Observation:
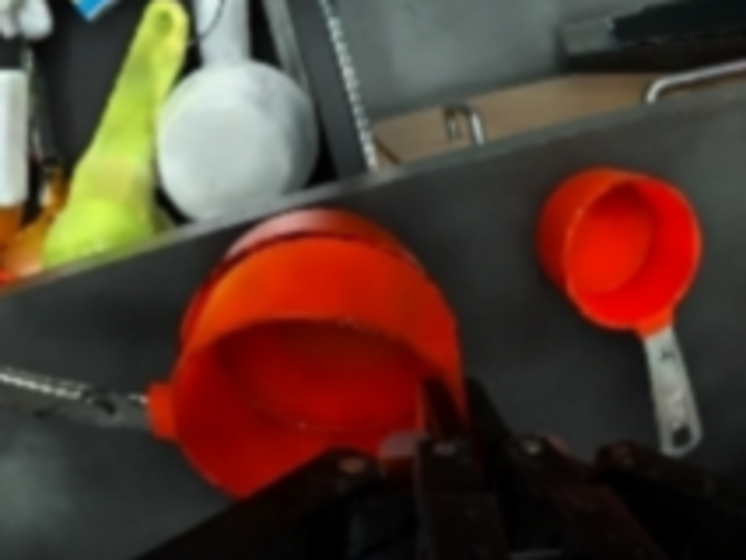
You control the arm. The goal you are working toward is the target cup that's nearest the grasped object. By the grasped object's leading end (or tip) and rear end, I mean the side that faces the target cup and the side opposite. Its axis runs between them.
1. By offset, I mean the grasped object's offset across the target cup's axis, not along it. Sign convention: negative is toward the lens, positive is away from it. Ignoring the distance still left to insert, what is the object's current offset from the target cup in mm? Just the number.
-14.9
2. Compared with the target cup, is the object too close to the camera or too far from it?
Too close
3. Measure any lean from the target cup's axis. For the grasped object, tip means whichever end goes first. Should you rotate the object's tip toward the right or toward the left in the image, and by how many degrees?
Toward the left, 6.8°
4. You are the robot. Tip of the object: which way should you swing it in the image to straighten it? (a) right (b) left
b
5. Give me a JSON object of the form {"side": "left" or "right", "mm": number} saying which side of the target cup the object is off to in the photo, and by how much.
{"side": "right", "mm": 3.1}
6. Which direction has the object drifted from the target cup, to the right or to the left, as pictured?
It has drifted to the right.
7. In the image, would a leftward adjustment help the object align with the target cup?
Yes
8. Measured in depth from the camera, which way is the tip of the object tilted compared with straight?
Toward the camera
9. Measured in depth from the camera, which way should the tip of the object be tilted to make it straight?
Away from the camera
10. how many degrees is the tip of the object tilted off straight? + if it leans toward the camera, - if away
+17.6°
